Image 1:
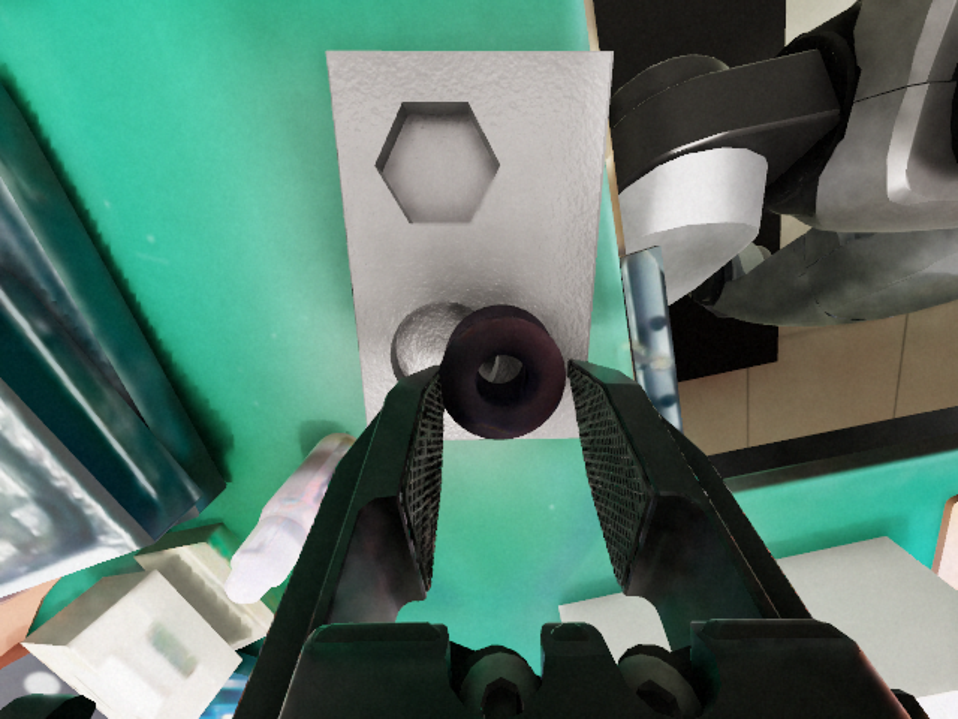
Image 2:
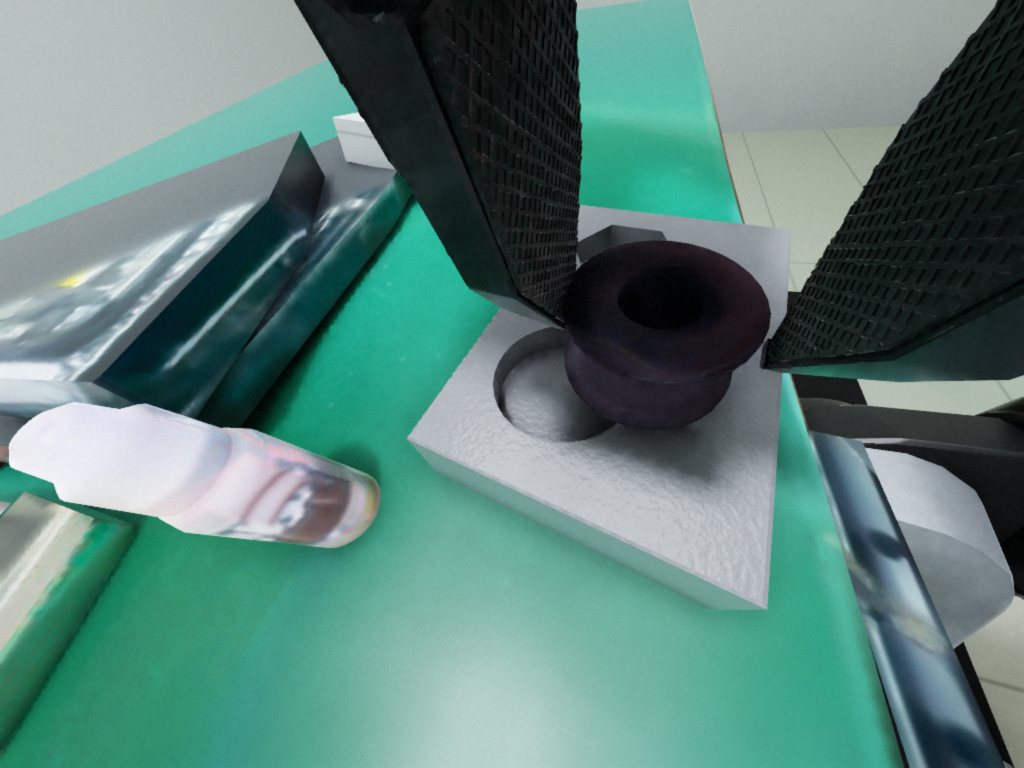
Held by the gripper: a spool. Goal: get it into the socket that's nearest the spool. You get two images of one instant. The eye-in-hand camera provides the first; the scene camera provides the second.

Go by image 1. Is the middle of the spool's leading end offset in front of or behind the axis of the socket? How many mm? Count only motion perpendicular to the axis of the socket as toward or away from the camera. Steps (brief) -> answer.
Image 1: leading end at (499, 361), socket at (444, 357)
Image 2: leading end at (642, 358), socket at (562, 376)
Let g be the gap along the axis, d the offset away from image 1's camera, and s the offset to the right in image 1
s ≈ 17.2 mm
In image 1 it looks -2.7 mm out along the axis: 0.3 g + 0.93 d - 0.22 s = -2.7
In image 2 it looks 4.2 mm out along the axis: 0.59 g - 0.75 d - 0.3 s = 4.2
Solving: g = 12.3 mm, d = -2.8 mm
=> 2.8 mm in front

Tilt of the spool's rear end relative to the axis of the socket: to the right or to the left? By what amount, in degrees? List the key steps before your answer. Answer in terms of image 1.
Leading end at (499, 361)
10 mm back along its center line: (502, 373)
If it were straight, that would be at (502, 372)
The difference has a component of 0.2 px to the right
At about 3.67 px/mm, that's 0.2 / 3.67 = 0.1 mm
Its rear end leans asin(0.1 / 10) = 1° that way, so its leading end points to the left
=> 1° right

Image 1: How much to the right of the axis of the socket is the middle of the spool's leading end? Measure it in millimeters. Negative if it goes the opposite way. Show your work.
Leading end at (499, 361), socket at (444, 357)
Gap along the axis ≈ 12.4 mm
Pushed straight in, it lands at (496, 349)
Its miss has a component of 51.8 px to the right
Scale that way ≈ 3.02 px/mm
Offset = 51.8 / 3.02 = 17.2 mm
=> 17.2
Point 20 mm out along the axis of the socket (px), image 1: (440, 378)
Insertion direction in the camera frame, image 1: [-0.02, -0.30, 0.95]
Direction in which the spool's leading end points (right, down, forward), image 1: [-0.02, -0.32, 0.95]
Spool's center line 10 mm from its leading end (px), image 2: (654, 325)
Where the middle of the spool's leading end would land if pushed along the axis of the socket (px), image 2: (631, 390)
